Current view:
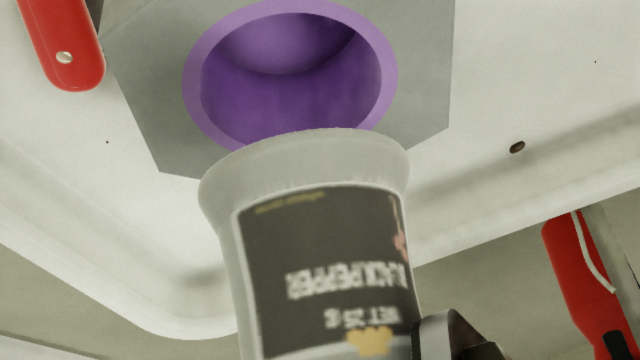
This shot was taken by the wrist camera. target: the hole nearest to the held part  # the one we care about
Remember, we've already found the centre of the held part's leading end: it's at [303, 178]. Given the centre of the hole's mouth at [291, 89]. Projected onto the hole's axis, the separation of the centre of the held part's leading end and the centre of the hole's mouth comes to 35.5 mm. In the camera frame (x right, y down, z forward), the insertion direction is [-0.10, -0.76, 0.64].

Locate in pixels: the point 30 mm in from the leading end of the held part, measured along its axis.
[329, 319]
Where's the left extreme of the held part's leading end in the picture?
[198, 196]
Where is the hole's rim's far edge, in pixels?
[298, 150]
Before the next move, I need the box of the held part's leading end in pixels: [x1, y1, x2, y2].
[197, 125, 407, 219]
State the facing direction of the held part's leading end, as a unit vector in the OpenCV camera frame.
[-0.17, -0.90, 0.40]
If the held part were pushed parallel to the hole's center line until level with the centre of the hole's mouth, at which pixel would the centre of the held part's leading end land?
[290, 68]
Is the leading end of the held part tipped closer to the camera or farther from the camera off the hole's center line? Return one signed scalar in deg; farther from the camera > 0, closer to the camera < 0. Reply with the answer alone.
-16.0
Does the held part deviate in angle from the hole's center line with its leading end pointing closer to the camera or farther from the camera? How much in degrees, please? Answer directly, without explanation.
closer, 16.0°
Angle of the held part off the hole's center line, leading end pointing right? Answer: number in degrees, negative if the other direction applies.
-3.4
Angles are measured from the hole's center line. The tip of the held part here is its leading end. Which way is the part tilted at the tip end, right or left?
Left
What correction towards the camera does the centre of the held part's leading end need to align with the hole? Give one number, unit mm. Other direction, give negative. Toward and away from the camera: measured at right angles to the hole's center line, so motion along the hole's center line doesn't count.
-7
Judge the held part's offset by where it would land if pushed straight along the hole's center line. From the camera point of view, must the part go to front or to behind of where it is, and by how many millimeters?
To behind, 7 mm
